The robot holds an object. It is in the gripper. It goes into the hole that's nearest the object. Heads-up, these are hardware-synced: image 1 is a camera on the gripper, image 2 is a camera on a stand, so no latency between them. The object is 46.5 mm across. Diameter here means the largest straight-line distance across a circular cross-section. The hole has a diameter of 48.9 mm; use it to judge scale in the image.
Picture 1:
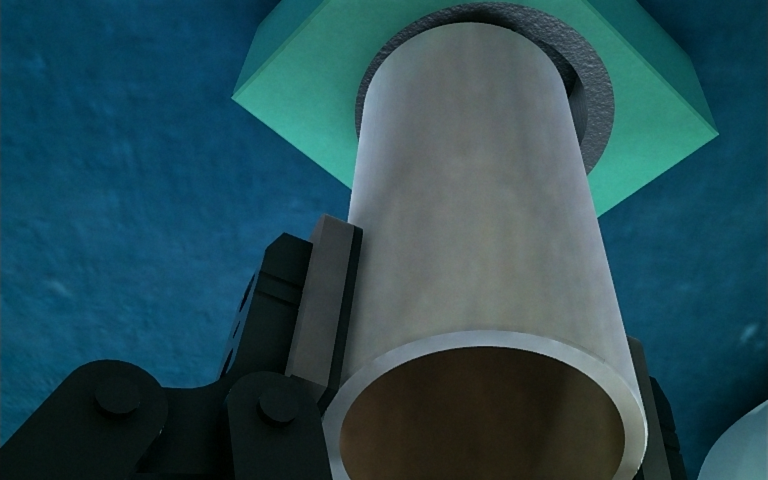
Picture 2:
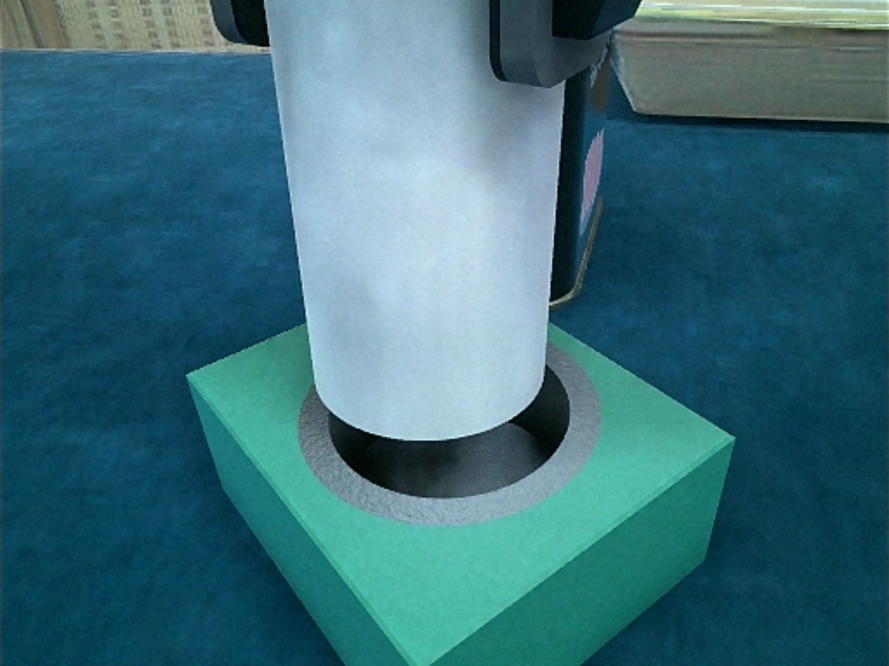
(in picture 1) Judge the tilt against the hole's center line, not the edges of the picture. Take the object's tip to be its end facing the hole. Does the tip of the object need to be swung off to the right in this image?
Yes.
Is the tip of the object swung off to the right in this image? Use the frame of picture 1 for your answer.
No.
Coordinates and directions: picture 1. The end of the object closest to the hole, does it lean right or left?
It leans left.
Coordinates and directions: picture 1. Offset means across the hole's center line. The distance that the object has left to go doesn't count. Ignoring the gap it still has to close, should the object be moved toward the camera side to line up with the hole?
No
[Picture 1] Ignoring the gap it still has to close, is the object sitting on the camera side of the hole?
Yes
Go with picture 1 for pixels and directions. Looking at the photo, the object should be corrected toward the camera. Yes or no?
No
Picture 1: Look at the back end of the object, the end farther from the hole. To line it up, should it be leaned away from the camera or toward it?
Away
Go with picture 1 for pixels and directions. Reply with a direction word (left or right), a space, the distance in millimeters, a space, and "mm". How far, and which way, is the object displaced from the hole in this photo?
left 4.2 mm
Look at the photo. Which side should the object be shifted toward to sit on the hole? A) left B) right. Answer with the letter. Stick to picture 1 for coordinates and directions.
B
